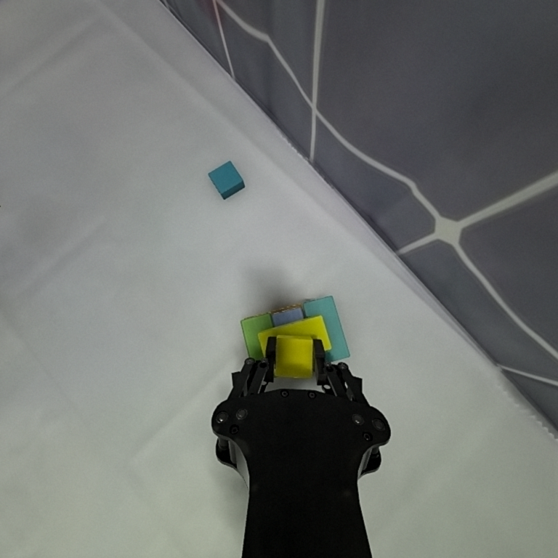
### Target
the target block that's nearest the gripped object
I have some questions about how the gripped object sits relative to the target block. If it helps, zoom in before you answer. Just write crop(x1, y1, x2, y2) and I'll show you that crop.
crop(210, 280, 350, 420)
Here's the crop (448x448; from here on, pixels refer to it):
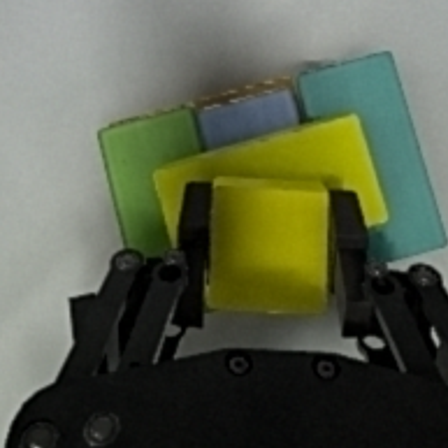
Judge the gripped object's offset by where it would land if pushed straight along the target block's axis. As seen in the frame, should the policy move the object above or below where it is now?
Above
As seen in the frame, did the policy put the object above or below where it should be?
Below
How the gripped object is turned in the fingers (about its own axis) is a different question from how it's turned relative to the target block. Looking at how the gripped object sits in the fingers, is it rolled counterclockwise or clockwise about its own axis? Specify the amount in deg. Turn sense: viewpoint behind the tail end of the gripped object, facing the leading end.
1° clockwise
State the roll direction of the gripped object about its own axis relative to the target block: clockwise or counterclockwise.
clockwise
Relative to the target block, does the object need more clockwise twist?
No.
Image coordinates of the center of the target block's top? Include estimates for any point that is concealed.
(270, 196)
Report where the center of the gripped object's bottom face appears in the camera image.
(266, 235)
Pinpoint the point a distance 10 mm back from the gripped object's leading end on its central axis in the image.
(267, 245)
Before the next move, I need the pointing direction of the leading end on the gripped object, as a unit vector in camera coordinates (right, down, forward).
[0.02, 0.09, 1.00]
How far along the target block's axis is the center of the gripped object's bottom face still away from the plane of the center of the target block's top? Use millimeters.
Hard to tell when looking along the axis: roughly 0 to 18 mm. A look from the side would help.
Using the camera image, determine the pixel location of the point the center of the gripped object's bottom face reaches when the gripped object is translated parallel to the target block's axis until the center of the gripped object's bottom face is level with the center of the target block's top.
(265, 233)
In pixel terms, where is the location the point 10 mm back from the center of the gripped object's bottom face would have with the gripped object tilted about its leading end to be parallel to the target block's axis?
(267, 244)
